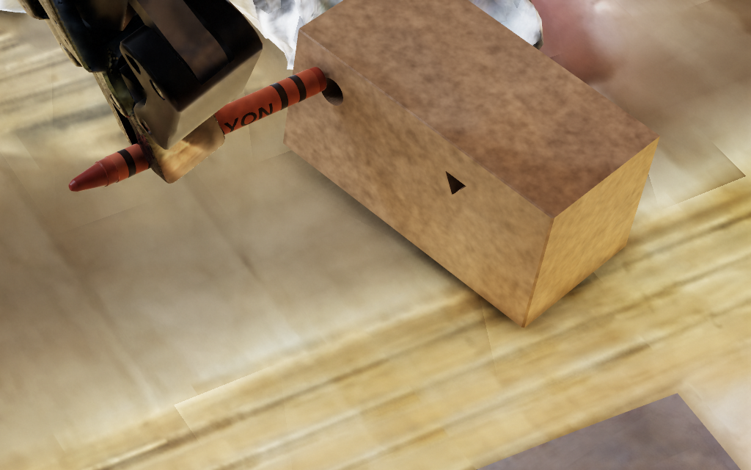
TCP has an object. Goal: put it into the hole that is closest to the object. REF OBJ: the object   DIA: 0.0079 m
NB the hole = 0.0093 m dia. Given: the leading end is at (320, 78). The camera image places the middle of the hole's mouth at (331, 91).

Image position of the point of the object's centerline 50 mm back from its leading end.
(178, 140)
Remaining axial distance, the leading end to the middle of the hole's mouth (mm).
1.8 mm
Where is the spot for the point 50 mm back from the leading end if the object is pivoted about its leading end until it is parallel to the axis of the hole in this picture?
(198, 158)
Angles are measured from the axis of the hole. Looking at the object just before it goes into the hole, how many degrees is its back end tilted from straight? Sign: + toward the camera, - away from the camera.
-6°
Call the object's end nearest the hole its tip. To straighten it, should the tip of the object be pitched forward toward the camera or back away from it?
The tip should be pitched back away from the camera.
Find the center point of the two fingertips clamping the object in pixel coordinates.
(177, 143)
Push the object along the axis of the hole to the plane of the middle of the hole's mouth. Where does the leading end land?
(324, 75)
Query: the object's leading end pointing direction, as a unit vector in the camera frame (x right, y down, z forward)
[0.79, -0.39, 0.47]
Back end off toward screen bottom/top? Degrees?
Toward screen top, 9°
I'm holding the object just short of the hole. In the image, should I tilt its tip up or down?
Up
